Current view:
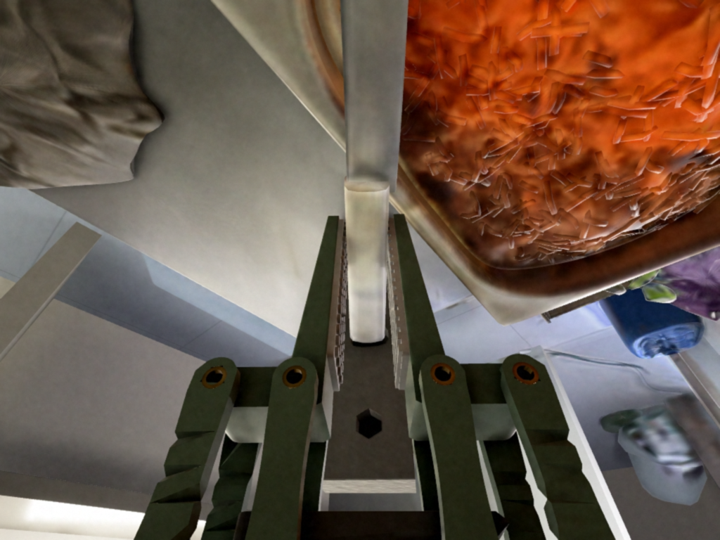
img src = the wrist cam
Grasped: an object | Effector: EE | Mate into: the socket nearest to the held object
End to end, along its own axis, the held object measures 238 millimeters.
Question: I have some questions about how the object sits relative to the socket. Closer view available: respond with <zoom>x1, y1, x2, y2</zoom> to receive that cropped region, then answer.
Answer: <zoom>300, 260, 460, 420</zoom>
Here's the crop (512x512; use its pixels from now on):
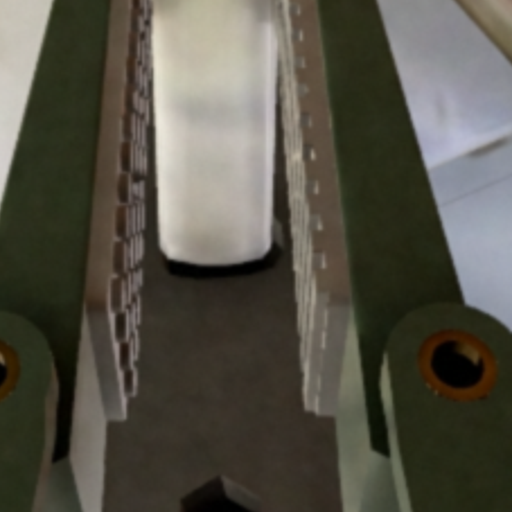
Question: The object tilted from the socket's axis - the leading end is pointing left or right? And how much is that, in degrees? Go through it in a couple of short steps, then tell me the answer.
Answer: Leading end at (215, 248)
50 mm back along its center line: (214, 101)
If it were straight, that would be at (178, 84)
The difference has a component of 31.0 px right
At about 6.08 px/mm, that's 31.0 / 6.08 = 5.1 mm
Its rear end leans asin(5.1 / 50) = 6° that way, so its leading end points left
Answer: Left, 6°
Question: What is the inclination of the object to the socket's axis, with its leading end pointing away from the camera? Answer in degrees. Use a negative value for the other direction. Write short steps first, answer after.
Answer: Leading end at (215, 248)
50 mm back along its center line: (214, 101)
If it were straight, that would be at (178, 84)
The difference has a component of 22.1 px towards the camera
At about 4.57 px/mm, that's 22.1 / 4.57 = 4.8 mm
Its rear end leans asin(4.8 / 50) = 6° that way, so its leading end points away from the camera
Answer: 6
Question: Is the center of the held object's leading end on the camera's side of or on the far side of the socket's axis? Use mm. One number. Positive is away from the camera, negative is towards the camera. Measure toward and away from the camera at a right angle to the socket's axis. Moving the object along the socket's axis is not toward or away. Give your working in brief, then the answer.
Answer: Leading end at (215, 248), socket at (221, 243)
Gap along the axis ≈ 10.7 mm
Pushed straight in, it lands at (221, 276)
Its miss has a component of 32.4 px towards the camera
Scale that way ≈ 4.12 px/mm
Offset = 32.4 / 4.12 = 7.9 mm
Answer: -7.9
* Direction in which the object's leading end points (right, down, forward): [0.02, 0.64, 0.77]
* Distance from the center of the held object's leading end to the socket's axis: 8.0 mm
